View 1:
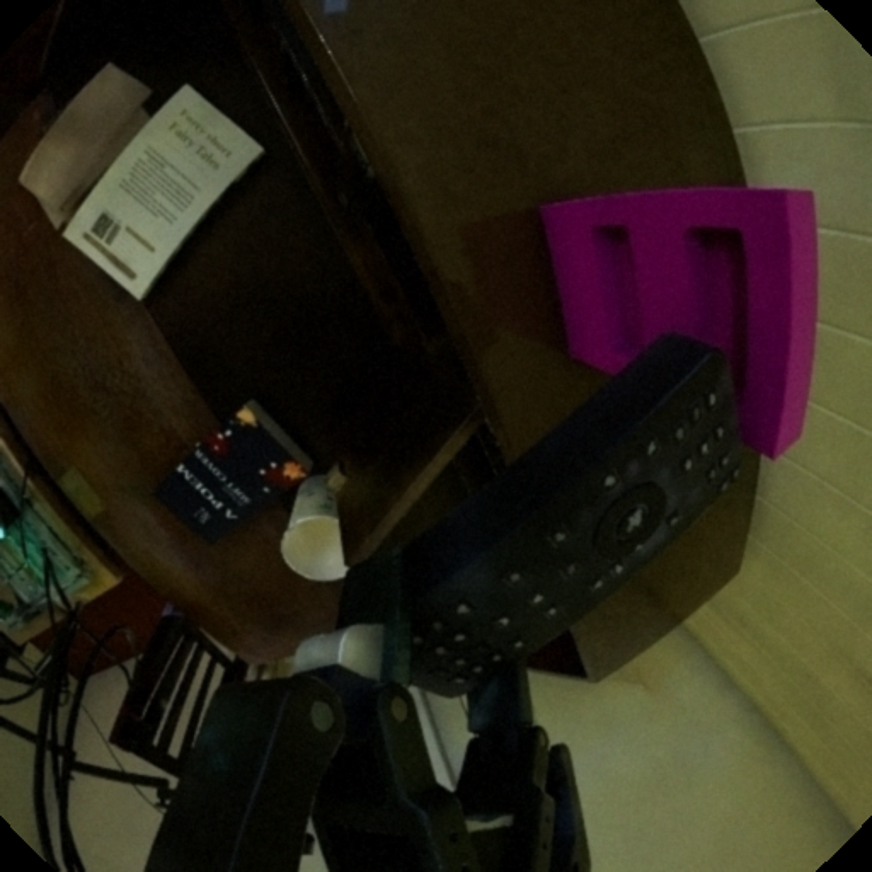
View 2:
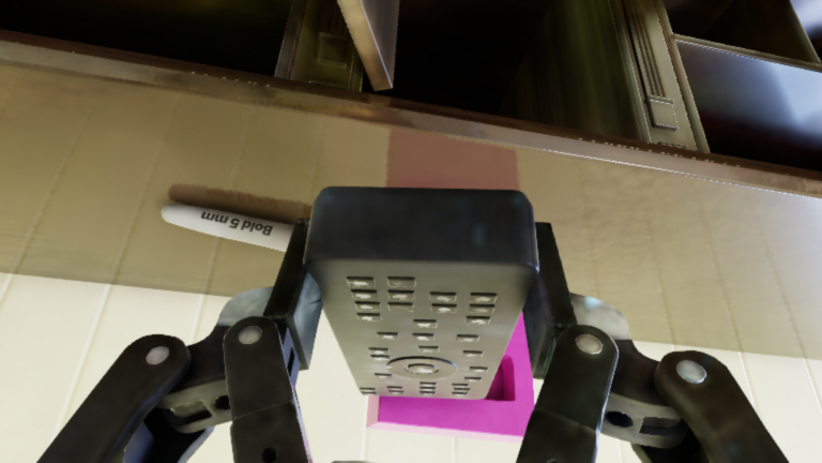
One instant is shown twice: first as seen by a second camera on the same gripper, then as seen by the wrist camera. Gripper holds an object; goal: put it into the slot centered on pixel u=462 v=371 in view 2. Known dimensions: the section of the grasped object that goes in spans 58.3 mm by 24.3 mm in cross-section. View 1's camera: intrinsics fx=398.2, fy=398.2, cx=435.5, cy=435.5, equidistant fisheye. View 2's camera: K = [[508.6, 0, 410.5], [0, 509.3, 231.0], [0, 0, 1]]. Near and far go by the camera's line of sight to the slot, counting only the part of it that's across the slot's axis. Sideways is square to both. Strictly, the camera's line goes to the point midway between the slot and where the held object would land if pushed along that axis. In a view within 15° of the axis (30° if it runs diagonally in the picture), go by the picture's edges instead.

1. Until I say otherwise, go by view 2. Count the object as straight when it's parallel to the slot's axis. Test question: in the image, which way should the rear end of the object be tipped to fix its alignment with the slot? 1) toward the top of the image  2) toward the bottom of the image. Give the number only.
2

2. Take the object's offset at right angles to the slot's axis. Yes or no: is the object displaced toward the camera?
Yes

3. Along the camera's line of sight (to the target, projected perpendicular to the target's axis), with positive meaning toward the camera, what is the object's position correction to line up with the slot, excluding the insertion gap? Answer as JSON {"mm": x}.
{"mm": -24.6}

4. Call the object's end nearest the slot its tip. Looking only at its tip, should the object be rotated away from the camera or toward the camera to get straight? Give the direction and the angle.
Toward the camera, 16°

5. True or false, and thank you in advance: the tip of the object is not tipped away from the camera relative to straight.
False
